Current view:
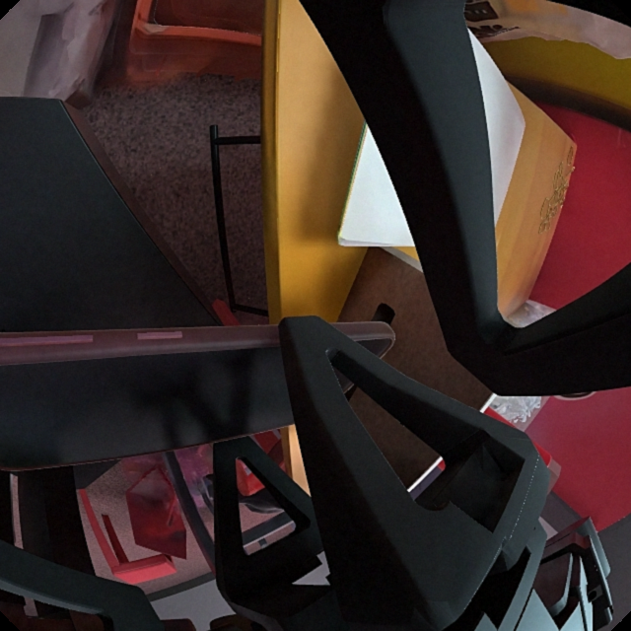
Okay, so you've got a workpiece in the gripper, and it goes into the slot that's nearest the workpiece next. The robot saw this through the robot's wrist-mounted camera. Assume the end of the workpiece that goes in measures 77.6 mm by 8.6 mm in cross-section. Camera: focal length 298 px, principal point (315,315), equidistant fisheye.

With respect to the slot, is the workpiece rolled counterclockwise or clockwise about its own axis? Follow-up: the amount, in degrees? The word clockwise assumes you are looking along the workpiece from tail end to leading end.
clockwise, 15°
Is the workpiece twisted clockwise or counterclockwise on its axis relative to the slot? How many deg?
clockwise, 15°
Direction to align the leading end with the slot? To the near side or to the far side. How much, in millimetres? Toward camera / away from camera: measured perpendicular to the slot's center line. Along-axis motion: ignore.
far side, 9.8 mm
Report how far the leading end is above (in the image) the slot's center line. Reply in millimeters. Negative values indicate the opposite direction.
-3.8
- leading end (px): (351,377)
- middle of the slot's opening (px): (357,368)
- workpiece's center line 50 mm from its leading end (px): (263,395)
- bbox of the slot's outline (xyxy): [328, 303, 392, 421]
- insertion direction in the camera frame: [0.76, -0.02, 0.65]
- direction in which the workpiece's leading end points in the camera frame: [0.76, -0.01, 0.65]
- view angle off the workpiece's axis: 44°
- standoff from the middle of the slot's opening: 15.6 mm
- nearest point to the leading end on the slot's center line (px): (336,373)
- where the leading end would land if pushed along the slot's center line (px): (371,372)
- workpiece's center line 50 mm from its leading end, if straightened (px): (262,396)
